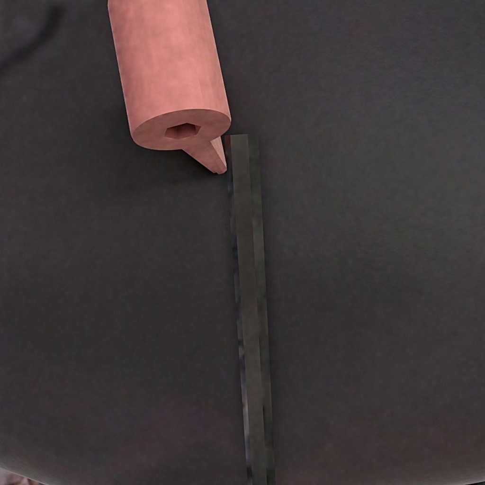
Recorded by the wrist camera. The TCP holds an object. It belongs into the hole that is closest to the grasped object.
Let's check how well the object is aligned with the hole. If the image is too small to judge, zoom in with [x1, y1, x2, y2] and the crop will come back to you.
[120, 20, 370, 270]
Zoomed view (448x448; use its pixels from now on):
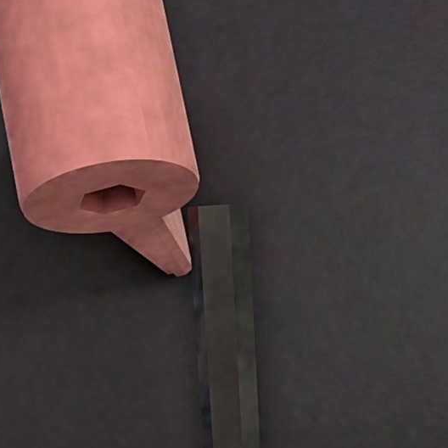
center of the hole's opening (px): (112, 199)
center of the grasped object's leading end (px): (217, 205)
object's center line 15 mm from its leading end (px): (226, 368)
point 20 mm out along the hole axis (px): (153, 409)
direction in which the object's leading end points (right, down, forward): [-0.06, -0.97, -0.23]
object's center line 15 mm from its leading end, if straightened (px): (251, 365)
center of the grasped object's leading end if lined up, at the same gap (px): (118, 232)
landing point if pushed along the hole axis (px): (210, 171)
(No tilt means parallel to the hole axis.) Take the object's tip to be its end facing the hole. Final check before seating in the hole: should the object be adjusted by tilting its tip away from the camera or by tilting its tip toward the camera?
It should be adjusted by tilting its tip 20° away from the camera.
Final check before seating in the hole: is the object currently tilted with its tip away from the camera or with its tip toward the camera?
It is tilted with its tip 20° toward the camera.
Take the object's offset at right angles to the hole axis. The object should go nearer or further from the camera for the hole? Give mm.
Further, 2.0 mm.
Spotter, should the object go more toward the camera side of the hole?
No
